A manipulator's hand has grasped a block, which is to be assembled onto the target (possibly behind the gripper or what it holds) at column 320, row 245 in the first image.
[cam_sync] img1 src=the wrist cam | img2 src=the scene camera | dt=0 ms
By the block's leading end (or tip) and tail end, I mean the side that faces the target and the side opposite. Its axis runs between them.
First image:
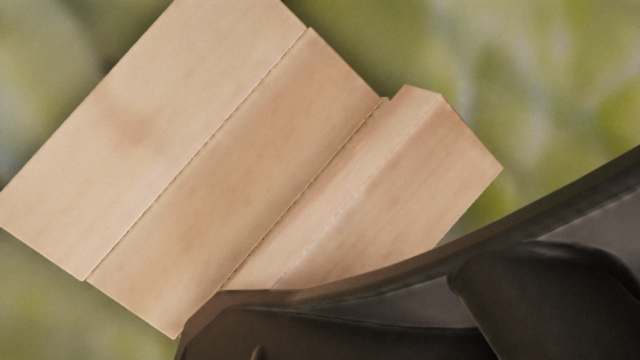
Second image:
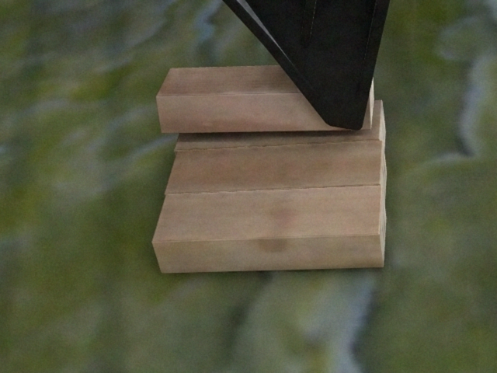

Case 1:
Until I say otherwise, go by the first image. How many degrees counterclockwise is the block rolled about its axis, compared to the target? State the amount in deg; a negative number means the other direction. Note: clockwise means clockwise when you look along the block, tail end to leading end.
1

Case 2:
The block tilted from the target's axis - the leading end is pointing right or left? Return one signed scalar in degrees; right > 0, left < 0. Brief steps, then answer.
Leading end at (329, 239)
10 mm back along its center line: (345, 258)
If it were straight, that would be at (341, 252)
The difference has a component of 3.8 px right
At about 4.51 px/mm, that's 3.8 / 4.51 = 0.8 mm
Its tail end leans asin(0.8 / 10) = 5° that way, so its leading end points left
=> -5

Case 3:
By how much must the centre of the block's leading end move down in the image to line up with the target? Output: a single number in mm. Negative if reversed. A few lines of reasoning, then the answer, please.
Leading end at (329, 239), target at (320, 245)
Gap along the axis ≈ 5.1 mm
Pushed straight on, it lands at (323, 233)
Its miss has a component of 11.8 px up in the image
Scale that way ≈ 4.01 px/mm
Offset = 11.8 / 4.01 = 2.9 mm
=> 2.9

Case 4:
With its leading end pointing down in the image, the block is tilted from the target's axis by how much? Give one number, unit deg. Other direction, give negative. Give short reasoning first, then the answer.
Leading end at (329, 239)
10 mm back along its center line: (345, 258)
If it were straight, that would be at (341, 252)
The difference has a component of 6.7 px down in the image
At about 4.52 px/mm, that's 6.7 / 4.52 = 1.5 mm
Its tail end leans asin(1.5 / 10) = 9° that way, so its leading end points up in the image
=> -9
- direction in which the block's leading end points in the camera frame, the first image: [-0.33, -0.30, 0.89]
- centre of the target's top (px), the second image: (278, 124)
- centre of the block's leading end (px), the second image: (268, 116)
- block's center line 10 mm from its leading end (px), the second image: (266, 91)
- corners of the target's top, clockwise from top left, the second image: (185, 110), (383, 98), (380, 140), (172, 151)
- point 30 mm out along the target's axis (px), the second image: (265, 55)
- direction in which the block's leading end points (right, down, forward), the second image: [0.09, 0.86, 0.50]
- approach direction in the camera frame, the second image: [0.17, 0.76, 0.62]
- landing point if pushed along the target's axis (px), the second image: (270, 127)

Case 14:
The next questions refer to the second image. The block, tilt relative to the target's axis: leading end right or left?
left

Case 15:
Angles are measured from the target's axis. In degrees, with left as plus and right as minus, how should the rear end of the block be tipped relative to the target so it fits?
+5°
